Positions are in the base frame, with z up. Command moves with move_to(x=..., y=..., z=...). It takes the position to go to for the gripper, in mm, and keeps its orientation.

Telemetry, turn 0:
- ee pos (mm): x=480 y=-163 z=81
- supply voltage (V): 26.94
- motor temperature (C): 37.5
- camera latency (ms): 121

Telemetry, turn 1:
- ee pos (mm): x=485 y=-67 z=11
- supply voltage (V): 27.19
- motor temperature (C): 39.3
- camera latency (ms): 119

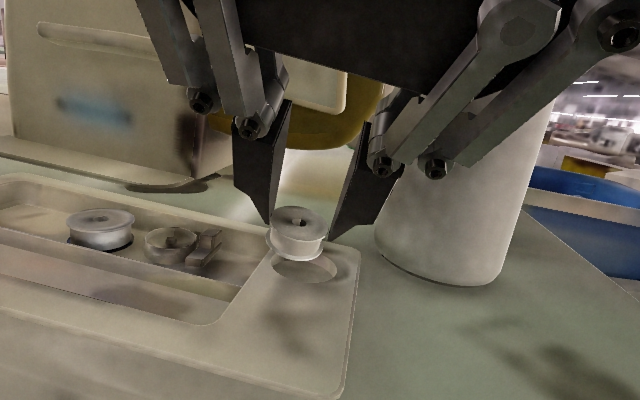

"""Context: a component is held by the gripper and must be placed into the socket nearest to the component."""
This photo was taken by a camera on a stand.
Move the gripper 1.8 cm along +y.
move_to(x=485, y=-49, z=11)
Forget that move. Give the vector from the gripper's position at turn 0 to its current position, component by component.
x=5 y=96 z=-70
